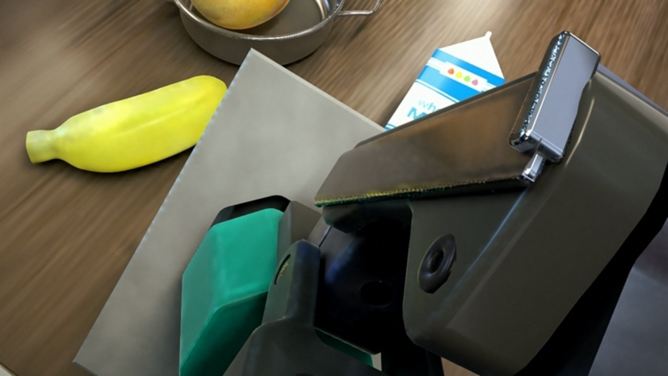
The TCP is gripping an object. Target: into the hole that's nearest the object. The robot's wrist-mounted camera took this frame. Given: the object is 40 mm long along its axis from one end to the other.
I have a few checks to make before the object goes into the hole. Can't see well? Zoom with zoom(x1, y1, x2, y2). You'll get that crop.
zoom(110, 106, 380, 376)
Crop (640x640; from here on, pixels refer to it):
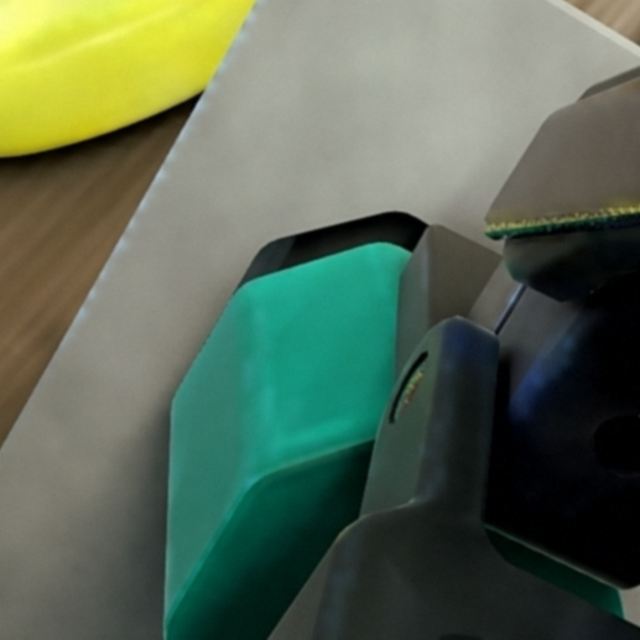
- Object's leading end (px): (357, 412)
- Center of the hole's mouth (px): (374, 396)
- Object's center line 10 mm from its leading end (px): (367, 458)
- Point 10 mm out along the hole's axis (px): (358, 419)
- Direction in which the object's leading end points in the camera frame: [-0.22, -0.34, 0.92]
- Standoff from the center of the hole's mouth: 7 mm
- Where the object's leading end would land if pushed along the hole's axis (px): (369, 395)
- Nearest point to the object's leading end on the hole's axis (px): (362, 413)
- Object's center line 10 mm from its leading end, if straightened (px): (339, 436)
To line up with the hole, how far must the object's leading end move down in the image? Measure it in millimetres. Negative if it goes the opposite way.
0
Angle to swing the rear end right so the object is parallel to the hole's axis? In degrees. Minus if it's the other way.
-16.0
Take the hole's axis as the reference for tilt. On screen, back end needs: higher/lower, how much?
Higher, 14.1°
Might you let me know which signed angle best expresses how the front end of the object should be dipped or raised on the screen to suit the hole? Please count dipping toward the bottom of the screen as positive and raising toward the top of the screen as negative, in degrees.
+14.1°
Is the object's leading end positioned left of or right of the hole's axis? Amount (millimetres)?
Left, 1 mm
